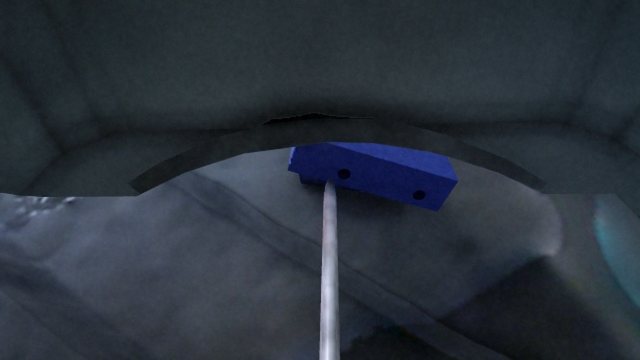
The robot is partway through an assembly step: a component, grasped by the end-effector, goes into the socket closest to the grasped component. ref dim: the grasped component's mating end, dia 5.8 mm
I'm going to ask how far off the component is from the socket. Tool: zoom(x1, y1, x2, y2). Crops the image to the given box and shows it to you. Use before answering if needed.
zoom(290, 140, 390, 240)
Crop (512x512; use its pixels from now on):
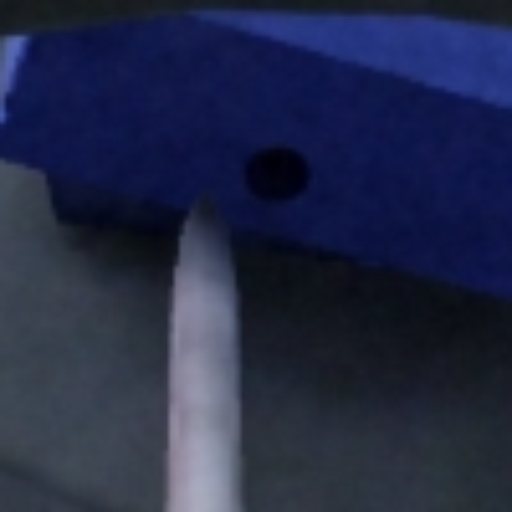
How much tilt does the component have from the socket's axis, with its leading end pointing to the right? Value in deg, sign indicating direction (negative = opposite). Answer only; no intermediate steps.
-0.6
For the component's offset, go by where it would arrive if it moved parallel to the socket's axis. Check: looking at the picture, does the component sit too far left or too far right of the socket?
Too far left
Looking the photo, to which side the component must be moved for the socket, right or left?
Right
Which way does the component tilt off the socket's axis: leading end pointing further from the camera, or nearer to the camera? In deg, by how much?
3.6° further
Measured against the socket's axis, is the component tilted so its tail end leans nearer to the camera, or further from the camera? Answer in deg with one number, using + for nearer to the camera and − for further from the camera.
3.6
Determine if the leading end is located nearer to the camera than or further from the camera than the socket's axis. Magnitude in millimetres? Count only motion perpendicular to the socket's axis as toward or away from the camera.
3 mm nearer
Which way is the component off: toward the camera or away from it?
Toward the camera, 3 mm.
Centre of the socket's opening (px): (277, 174)
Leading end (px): (205, 198)
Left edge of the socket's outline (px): (243, 175)
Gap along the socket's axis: 7 mm
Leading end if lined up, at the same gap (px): (279, 218)
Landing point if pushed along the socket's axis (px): (205, 154)
